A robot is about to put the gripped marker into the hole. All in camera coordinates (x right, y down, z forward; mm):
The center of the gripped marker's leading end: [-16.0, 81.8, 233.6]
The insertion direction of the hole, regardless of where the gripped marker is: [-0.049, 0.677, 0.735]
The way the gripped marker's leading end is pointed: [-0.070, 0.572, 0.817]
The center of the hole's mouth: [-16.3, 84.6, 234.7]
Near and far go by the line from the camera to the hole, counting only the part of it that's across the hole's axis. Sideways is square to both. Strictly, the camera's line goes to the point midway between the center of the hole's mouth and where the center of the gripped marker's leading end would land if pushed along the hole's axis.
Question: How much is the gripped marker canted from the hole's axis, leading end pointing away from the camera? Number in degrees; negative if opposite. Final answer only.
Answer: 8
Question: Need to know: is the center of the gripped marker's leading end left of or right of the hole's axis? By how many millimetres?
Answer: 0.3 mm right
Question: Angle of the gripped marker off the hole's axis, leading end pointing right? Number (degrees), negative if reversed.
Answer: -1
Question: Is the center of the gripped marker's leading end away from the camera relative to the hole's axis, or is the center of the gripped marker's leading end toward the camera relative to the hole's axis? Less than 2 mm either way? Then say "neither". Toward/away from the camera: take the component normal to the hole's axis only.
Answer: neither
